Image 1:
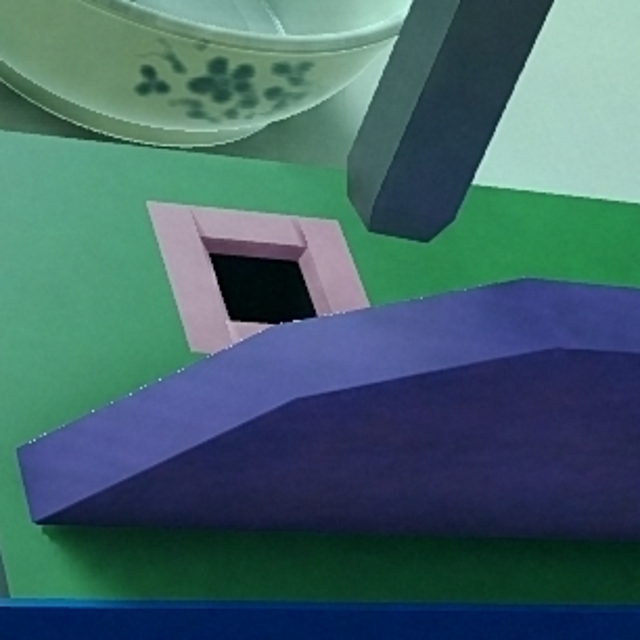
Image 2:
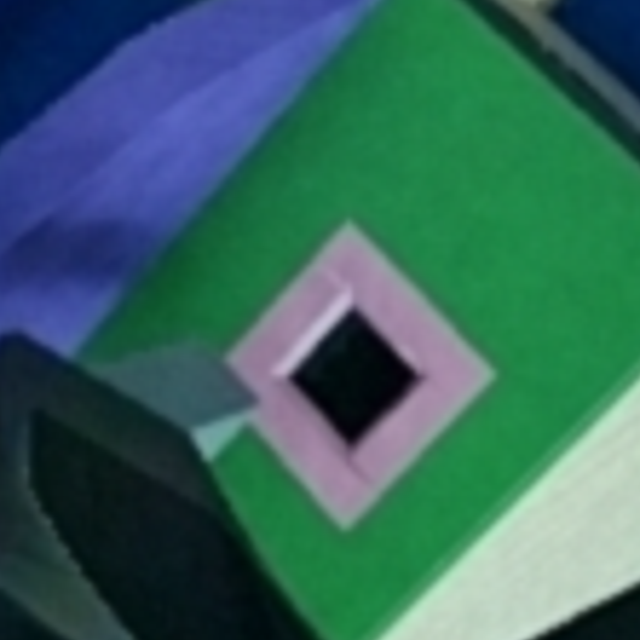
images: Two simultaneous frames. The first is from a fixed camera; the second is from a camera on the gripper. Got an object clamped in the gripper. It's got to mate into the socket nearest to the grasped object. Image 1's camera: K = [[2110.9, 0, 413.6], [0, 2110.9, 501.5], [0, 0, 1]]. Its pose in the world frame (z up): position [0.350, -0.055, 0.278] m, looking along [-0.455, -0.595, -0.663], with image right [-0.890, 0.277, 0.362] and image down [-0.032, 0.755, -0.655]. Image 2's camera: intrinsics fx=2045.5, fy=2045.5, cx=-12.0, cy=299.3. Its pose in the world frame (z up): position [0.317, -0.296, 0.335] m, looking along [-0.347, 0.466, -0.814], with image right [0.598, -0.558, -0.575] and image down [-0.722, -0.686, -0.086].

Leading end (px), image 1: (387, 220)
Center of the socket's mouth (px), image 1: (268, 282)
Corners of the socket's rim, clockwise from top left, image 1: (204, 239), (305, 249), (332, 325), (229, 317)
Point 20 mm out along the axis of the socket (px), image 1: (327, 146)
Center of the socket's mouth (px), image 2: (346, 374)
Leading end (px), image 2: (214, 397)
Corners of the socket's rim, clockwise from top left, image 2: (348, 294), (423, 374), (345, 456), (274, 375)
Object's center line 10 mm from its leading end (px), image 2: (174, 411)
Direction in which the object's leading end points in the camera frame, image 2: [0.51, -0.11, 0.86]
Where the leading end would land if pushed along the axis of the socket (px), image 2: (275, 402)
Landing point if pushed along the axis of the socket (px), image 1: (343, 312)
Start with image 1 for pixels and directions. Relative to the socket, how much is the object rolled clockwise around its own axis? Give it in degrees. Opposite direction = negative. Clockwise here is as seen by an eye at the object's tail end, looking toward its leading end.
1.5
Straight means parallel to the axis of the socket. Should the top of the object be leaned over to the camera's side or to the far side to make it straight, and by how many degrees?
To the camera's side, 11.8 degrees.
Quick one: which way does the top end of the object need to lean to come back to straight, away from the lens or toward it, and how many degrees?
Toward the lens, 11.8°
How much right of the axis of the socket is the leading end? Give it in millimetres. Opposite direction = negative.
9.1
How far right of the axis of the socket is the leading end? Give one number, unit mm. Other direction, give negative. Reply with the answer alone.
9.1
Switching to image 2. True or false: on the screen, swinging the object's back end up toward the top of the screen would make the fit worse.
False
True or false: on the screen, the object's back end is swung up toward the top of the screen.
False
